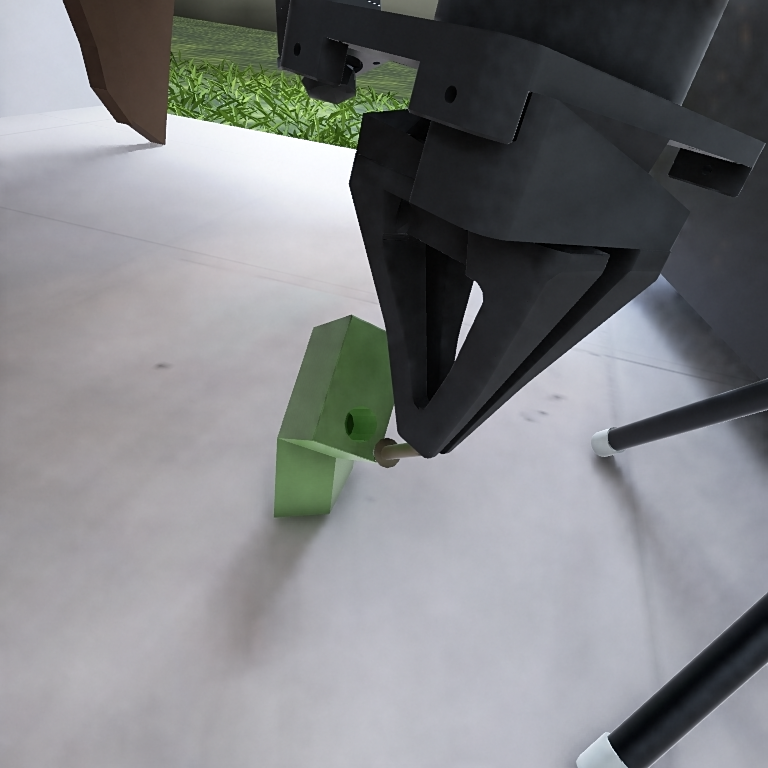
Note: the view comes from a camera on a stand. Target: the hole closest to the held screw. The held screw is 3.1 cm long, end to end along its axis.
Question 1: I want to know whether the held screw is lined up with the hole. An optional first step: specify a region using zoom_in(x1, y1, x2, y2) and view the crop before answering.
zoom_in(300, 350, 470, 520)
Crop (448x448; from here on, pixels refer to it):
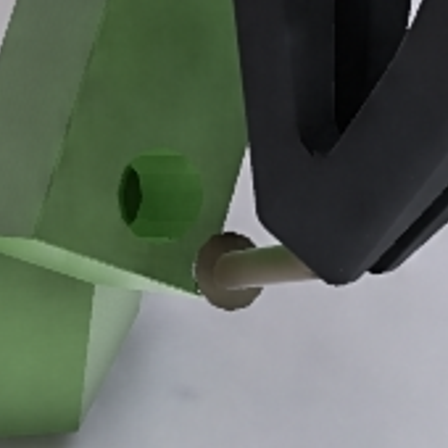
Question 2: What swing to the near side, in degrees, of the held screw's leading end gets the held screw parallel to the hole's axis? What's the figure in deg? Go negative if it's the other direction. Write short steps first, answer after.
If it were straight, the held screw would be seen about 30° from end-on
It's seen about 26° from end-on
Its rear end leans 30 - 26 = 4° to the near side, so its leading end points to the far side
Final answer: 4
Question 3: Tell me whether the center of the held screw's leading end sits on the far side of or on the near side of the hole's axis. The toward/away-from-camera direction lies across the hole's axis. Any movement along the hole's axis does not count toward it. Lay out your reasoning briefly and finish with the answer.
Leading end at [220, 272], hole at [161, 195]
Gap along the axis ≈ 12.8 mm
Pushed straight in, it lands at [173, 267]
Its miss has a component of 17.2 px to the far side
Scale that way ≈ 6.39 px/mm
Offset = 17.2 / 6.39 = 2.7 mm
Final answer: far side
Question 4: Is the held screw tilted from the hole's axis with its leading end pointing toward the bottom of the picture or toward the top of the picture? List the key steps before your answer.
Leading end at [220, 272]
20 mm back along its center line: [293, 262]
If it were straight, that would be at [304, 280]
The difference has a component of 17.8 px toward the top of the picture
At about 8.42 px/mm, that's 17.8 / 8.42 = 2.1 mm
Its rear end leans asin(2.1 / 20) = 6° that way, so its leading end points toward the bottom of the picture
Final answer: down
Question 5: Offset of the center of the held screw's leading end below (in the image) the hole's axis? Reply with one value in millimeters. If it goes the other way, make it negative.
9.8
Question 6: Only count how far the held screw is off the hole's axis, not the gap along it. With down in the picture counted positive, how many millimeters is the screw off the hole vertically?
9.8 mm
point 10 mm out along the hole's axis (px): [196, 196]
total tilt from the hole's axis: 8 degrees
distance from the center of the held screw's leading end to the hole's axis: 10.1 mm
